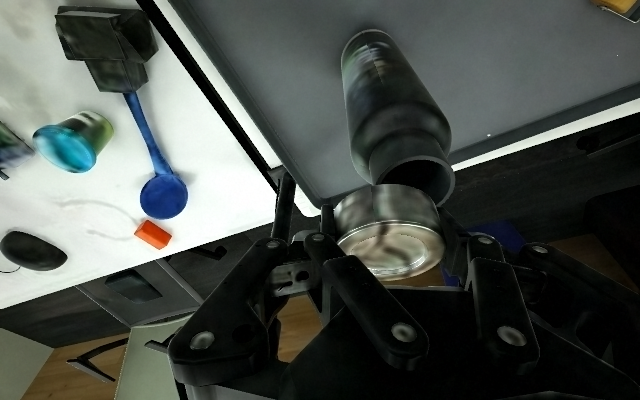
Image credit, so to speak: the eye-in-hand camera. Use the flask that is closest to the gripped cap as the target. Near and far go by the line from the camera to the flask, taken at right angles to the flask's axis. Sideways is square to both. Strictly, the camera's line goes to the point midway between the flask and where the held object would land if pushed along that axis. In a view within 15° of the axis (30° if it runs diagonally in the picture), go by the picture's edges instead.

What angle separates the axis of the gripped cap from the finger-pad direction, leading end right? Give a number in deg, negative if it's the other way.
0

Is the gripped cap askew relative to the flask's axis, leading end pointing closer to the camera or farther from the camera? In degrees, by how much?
6 deg closer

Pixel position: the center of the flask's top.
[414, 189]

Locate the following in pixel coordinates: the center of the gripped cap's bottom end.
[382, 219]

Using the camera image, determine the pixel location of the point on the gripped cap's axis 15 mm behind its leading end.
[386, 242]

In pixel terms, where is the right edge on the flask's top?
[456, 177]

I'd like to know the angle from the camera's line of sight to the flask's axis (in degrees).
42

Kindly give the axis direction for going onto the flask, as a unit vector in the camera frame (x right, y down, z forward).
[0.02, -0.66, 0.75]

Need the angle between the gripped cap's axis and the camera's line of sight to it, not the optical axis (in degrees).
53

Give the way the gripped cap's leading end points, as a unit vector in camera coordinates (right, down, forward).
[0.03, -0.75, 0.66]

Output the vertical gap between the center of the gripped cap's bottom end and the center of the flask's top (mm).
24.3

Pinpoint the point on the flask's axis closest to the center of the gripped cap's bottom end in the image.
[424, 217]

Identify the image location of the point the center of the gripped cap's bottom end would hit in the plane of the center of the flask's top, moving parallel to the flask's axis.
[376, 190]
